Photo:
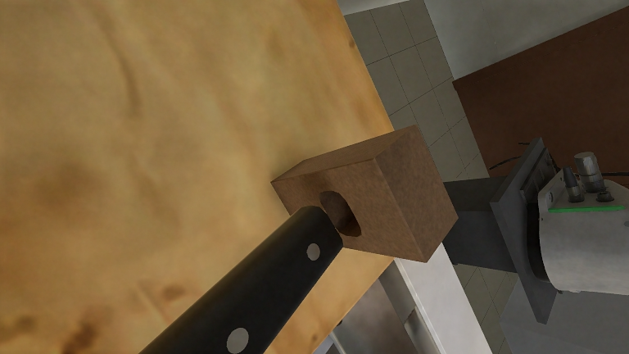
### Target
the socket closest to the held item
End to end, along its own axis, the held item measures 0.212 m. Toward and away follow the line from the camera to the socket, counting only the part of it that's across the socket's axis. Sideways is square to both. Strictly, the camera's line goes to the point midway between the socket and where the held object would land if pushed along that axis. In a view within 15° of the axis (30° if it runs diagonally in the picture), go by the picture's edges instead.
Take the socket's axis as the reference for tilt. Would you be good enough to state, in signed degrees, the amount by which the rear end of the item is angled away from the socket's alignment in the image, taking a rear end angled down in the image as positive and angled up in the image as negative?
+5°
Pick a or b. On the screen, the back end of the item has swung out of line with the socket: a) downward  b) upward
a
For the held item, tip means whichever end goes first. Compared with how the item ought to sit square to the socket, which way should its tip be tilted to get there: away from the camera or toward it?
Toward it
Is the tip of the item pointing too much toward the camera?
No
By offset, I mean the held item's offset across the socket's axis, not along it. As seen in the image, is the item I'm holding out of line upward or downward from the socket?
upward
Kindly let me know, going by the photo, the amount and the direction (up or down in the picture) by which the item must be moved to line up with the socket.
Down, 1.4 mm
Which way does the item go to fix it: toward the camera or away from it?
Away from the camera, 1.7 mm.
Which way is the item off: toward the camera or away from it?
Toward the camera, 1.7 mm.
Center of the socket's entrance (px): (339, 214)
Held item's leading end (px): (319, 227)
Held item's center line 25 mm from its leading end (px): (287, 263)
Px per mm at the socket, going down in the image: 2.0
